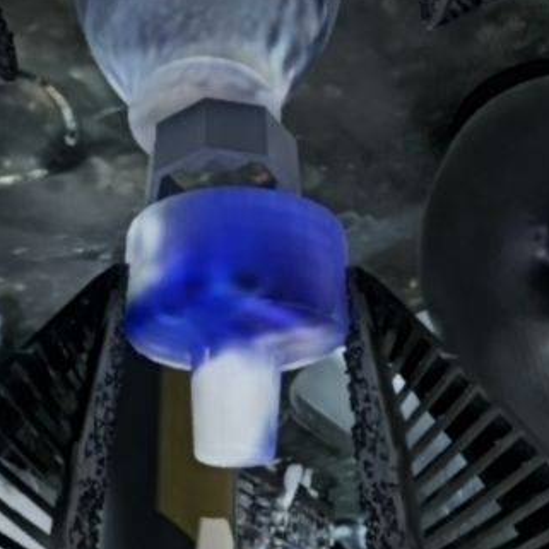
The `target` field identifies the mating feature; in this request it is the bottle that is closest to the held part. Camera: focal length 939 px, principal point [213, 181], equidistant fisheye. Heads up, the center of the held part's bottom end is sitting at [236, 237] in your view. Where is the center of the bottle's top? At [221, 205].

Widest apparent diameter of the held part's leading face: 218 px
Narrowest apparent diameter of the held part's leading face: 97 px
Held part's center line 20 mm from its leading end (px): [235, 376]
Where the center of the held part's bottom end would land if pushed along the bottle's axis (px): [235, 166]
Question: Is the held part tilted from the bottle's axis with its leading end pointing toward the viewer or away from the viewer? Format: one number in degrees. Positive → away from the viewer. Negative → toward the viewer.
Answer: -16.2
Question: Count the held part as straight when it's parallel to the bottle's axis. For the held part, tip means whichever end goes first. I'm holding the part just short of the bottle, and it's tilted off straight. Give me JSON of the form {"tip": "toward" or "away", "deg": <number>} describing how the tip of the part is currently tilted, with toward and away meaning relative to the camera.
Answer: {"tip": "toward", "deg": 16.2}
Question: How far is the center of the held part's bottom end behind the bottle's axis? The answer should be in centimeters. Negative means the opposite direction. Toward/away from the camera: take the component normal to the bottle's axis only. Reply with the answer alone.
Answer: -0.8
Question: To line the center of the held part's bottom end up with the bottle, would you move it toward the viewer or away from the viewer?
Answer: Away
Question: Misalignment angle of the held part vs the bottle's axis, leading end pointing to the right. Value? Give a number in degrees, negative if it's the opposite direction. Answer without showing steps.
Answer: 1.0
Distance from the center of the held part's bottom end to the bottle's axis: 0.9 cm
